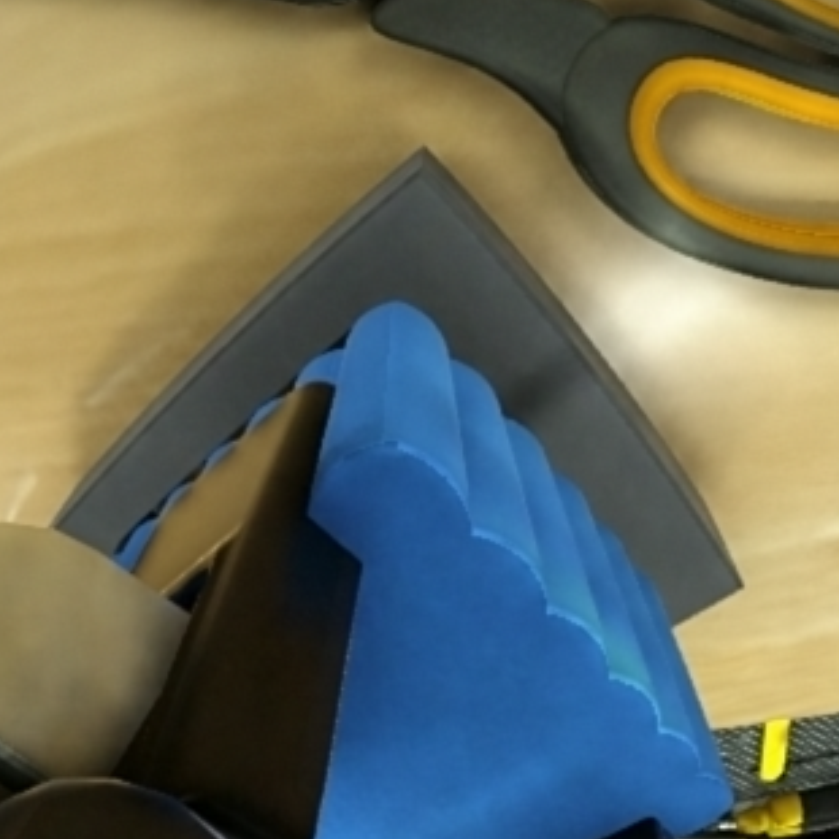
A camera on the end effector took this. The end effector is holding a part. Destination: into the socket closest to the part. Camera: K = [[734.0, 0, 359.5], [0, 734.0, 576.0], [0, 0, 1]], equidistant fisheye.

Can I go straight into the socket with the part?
No. Tilt the part's tail end 2° further from the camera, pivoting on its leading end. Move the part 13.7 mm further from the camera. Then push it straight in.
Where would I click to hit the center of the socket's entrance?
(337, 550)
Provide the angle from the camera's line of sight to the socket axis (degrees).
38
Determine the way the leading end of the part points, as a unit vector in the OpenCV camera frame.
[0.06, -0.61, 0.79]
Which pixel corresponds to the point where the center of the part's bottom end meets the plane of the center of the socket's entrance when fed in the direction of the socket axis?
(354, 479)
